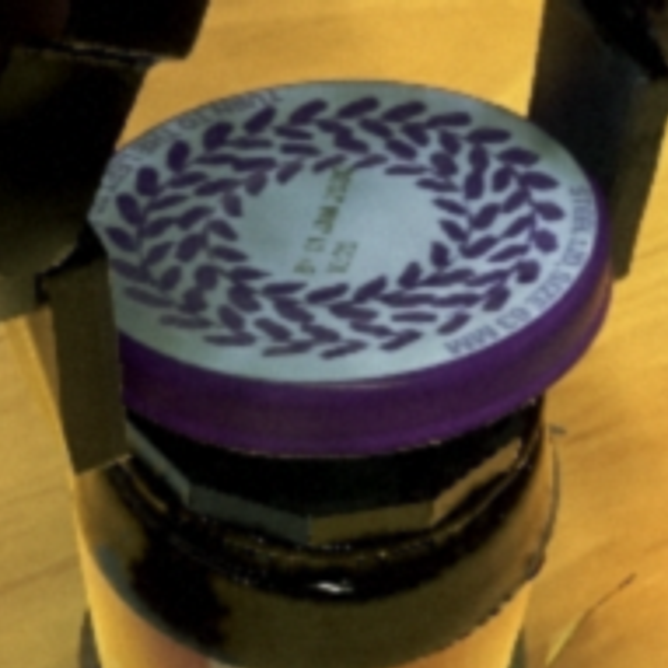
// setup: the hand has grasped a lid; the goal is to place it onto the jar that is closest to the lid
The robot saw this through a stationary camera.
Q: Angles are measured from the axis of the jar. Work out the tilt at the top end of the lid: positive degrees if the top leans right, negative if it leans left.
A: -8.0°

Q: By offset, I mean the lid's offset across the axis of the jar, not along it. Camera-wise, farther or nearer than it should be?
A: Nearer

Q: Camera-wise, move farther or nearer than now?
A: Farther

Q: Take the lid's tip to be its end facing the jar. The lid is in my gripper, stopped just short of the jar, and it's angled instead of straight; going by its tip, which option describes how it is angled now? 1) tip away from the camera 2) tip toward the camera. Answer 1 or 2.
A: 2

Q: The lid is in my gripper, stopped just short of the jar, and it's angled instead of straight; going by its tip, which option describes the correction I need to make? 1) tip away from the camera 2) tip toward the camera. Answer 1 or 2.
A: 1

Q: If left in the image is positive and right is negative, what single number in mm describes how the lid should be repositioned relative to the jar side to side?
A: +1.8 mm

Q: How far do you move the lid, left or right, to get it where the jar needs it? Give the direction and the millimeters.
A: 1.8 mm left

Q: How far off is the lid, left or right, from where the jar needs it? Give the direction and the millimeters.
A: 1.8 mm right
